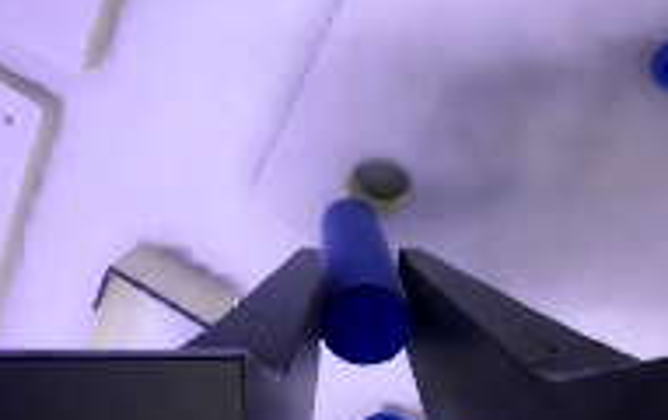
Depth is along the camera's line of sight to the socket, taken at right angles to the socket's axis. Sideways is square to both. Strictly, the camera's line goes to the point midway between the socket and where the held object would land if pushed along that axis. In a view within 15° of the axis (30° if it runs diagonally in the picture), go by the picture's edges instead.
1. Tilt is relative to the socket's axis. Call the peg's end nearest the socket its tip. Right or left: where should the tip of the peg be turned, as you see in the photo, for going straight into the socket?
right
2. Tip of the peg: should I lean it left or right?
Right.
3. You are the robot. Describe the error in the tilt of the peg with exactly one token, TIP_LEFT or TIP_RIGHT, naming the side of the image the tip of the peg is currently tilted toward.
TIP_LEFT
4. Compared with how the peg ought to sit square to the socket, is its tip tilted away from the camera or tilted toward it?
Away from the camera
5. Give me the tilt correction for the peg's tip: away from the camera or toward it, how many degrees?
Toward the camera, 5°
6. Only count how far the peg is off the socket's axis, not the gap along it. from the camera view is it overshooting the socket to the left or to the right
to the left
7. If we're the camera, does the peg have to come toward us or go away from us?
toward us
